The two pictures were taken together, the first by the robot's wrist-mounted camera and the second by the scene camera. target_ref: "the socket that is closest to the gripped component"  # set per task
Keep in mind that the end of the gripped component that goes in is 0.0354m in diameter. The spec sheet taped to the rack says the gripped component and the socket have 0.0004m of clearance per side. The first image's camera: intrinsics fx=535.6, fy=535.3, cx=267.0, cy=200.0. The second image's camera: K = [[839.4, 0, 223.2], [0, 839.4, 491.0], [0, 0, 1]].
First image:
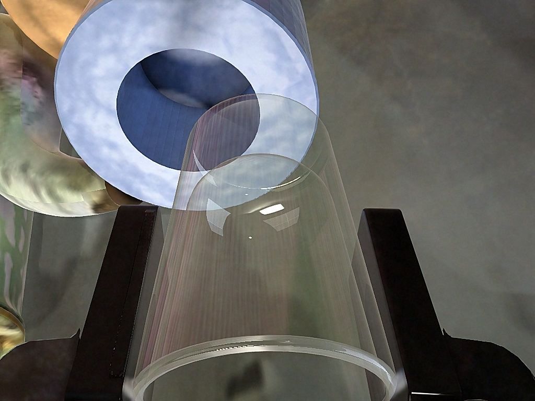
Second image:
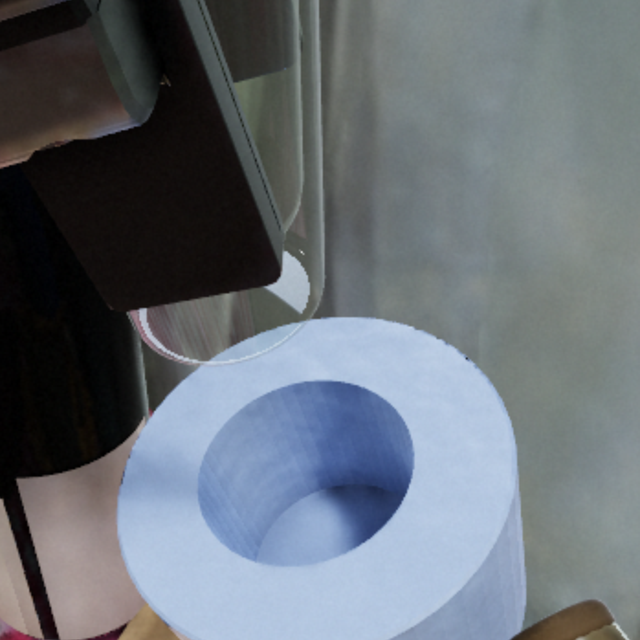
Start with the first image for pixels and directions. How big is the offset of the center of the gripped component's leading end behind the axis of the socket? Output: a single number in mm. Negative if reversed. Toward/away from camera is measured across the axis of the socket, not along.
-8.3

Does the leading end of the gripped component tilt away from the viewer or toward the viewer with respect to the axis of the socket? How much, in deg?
toward, 7°

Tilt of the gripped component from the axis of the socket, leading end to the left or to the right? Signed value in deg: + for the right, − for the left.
-1

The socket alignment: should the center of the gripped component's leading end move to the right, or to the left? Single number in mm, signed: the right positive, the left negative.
-16.7

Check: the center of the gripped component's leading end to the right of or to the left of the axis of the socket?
right
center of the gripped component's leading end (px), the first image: [259, 146]
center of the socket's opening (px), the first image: [188, 115]
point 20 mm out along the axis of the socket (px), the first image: [181, 162]
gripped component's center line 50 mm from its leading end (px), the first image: [264, 367]
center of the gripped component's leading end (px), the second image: [228, 298]
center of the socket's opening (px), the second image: [301, 467]
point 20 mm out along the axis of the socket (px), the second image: [267, 391]
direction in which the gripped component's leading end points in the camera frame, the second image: [0.20, 0.54, 0.82]
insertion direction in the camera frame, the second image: [0.32, 0.53, 0.79]
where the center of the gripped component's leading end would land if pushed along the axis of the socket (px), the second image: [268, 389]
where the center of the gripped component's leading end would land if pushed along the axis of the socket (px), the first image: [258, 93]

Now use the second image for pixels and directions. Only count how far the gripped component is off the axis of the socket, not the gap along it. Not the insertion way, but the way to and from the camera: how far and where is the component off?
18.7 mm too far from the camera

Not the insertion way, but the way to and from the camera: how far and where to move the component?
18.7 mm closer to the camera
